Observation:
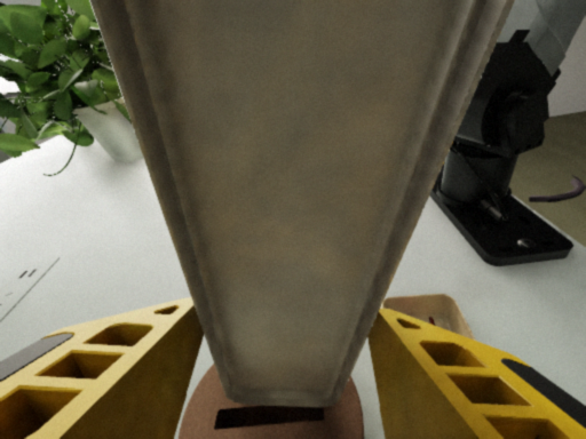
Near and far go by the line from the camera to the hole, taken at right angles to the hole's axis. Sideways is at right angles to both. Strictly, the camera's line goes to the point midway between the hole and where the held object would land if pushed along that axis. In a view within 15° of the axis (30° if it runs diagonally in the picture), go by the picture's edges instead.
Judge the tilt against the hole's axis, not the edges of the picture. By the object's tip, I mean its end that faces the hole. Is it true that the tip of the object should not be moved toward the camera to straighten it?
No
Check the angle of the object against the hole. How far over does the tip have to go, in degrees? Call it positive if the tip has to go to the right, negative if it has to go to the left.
+8°
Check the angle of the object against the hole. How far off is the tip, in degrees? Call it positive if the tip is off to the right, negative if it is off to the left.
-8°
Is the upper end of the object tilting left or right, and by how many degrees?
Right, 8 degrees
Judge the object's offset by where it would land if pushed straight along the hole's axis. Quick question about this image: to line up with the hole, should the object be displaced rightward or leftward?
It should be displaced leftward.
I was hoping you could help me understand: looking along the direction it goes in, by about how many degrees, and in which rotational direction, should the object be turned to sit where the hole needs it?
3° counterclockwise
